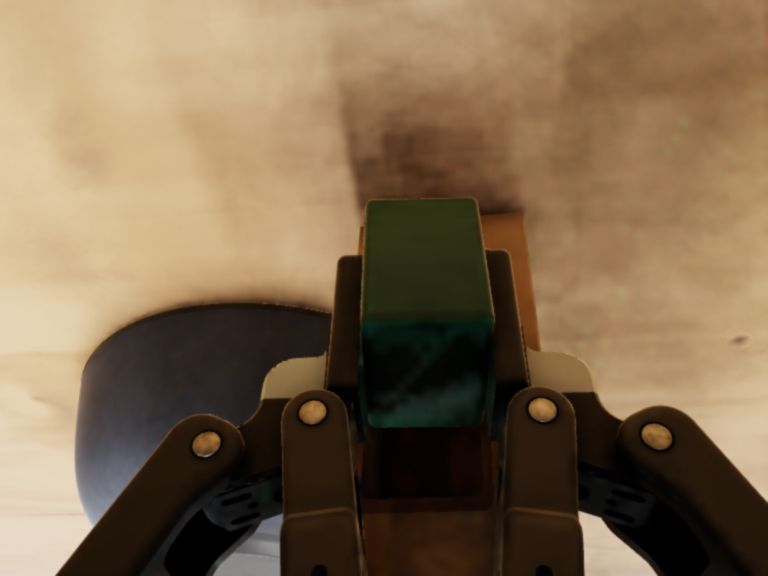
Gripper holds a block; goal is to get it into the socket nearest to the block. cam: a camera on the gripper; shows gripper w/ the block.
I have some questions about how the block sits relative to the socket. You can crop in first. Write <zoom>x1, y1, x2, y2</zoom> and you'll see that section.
<zoom>210, 206, 580, 576</zoom>
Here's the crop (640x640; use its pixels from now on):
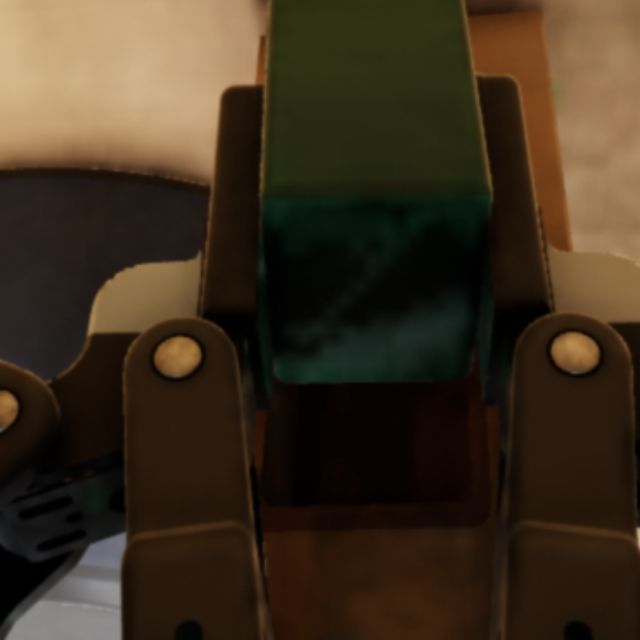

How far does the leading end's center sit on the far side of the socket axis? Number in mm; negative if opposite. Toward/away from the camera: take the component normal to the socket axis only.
11.5

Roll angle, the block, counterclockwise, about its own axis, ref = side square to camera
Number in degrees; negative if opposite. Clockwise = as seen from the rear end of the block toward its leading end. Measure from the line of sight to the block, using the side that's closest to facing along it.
2

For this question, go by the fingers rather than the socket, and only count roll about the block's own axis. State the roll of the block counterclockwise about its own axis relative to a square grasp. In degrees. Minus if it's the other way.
1

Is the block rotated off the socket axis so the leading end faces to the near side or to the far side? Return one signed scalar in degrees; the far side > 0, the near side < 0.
-3

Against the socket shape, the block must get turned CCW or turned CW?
CW

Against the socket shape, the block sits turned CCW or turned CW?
CCW

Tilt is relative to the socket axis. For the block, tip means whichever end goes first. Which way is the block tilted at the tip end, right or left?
Left

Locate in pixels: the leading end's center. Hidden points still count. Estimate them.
(368, 271)

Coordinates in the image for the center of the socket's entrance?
(366, 365)

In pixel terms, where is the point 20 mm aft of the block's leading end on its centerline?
(369, 172)

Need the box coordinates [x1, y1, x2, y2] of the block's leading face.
[274, 170, 472, 388]

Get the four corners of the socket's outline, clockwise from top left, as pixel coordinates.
(277, 253), (460, 241), (473, 501), (259, 507)

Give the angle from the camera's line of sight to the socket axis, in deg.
32°

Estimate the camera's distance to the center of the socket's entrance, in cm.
16.8 cm

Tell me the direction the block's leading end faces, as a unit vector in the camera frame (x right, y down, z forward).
[0.03, 0.72, 0.70]

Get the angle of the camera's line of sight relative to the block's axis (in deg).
40°

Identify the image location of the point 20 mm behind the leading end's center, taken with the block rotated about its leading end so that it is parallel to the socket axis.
(348, 181)

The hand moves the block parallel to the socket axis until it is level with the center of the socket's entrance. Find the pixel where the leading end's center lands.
(373, 293)

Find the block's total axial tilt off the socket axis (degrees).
9°
